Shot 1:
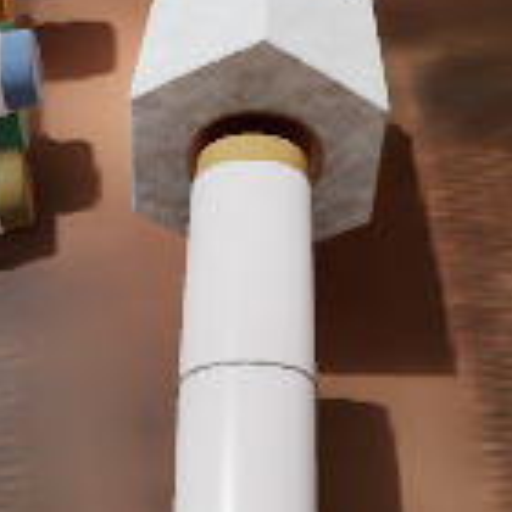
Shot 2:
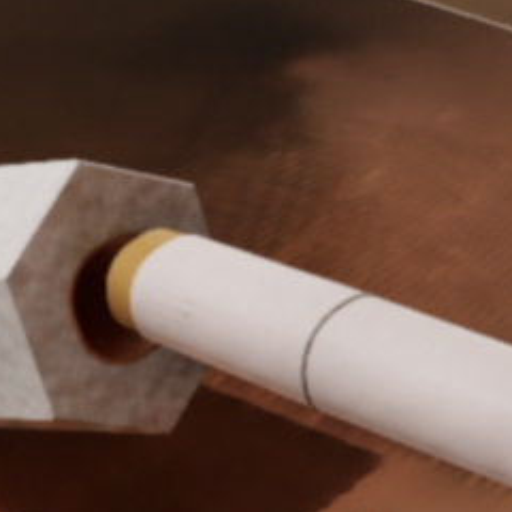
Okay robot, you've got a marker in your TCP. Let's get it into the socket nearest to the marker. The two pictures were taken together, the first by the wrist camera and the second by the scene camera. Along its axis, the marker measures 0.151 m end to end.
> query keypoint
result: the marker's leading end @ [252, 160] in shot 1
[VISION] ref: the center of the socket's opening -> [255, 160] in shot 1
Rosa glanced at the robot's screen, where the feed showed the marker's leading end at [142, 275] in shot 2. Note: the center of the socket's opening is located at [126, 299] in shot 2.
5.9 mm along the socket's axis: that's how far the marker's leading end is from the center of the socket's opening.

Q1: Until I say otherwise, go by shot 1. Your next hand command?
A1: Swing the marker's rear end 18° to the near side, pivoting on its leading end. Shift the marker 0.35 cm to the far side. Then push it straight in.
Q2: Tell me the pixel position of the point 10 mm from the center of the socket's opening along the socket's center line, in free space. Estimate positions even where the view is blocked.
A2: [253, 197]
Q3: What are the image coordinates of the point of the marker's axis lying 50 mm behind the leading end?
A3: [245, 496]
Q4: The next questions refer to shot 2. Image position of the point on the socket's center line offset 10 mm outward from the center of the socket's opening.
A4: [172, 298]
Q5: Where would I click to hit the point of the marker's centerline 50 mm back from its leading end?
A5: [433, 385]
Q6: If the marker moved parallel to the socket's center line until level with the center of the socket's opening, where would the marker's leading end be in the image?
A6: [115, 276]
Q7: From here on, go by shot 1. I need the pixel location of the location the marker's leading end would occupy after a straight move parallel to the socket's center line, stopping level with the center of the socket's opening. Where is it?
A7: [253, 139]
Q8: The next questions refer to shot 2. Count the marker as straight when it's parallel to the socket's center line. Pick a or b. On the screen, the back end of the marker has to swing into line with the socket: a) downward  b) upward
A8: b
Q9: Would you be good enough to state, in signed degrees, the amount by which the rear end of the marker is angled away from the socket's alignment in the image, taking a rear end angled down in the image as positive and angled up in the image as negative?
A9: +17°
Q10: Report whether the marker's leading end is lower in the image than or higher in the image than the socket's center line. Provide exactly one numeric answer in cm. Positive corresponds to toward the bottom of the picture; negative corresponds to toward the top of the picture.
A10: -0.31
